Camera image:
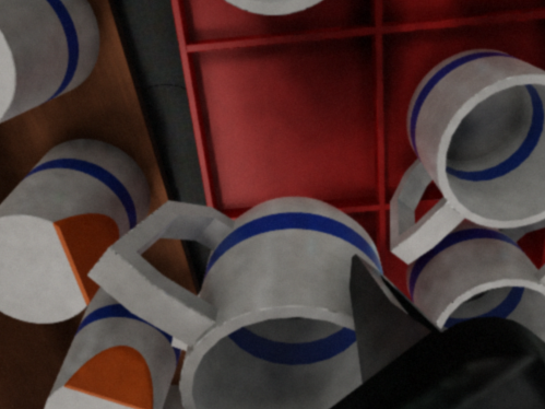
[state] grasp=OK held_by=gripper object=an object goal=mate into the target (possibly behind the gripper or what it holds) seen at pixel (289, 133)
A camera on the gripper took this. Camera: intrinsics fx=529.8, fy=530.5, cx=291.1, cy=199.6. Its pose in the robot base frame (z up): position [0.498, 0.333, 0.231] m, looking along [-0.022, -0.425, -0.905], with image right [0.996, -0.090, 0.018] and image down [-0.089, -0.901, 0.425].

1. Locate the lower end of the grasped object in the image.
[294, 258]

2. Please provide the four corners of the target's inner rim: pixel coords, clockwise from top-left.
[186, 52], [375, 33], [379, 205], [215, 219]

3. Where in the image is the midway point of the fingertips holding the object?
[301, 330]

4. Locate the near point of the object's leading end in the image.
[291, 194]

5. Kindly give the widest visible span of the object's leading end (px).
145 px

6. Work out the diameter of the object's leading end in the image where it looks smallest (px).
119 px

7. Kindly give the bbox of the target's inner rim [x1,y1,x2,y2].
[186, 33, 379, 219]

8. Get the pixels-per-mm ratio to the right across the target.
2.3

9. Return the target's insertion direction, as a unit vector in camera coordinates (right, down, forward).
[-0.02, -0.43, 0.90]

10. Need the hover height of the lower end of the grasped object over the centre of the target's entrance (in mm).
62 mm

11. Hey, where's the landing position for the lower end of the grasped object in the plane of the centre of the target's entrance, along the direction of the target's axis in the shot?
[291, 185]

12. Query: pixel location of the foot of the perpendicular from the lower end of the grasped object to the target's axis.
[292, 194]

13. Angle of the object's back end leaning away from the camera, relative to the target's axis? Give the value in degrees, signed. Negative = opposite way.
4

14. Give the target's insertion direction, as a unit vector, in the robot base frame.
[0.00, 0.00, -1.00]

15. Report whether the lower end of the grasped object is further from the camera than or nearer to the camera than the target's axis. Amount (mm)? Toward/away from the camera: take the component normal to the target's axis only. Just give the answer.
Further, 24 mm

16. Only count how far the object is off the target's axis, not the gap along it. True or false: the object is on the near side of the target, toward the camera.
False

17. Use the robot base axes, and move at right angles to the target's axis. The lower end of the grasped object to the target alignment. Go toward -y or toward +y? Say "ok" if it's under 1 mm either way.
+y

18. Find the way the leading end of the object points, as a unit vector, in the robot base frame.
[0.03, 0.06, -1.00]

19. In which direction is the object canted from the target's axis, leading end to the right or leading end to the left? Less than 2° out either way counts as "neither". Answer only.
neither

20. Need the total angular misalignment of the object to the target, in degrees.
4°

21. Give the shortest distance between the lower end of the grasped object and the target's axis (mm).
24 mm
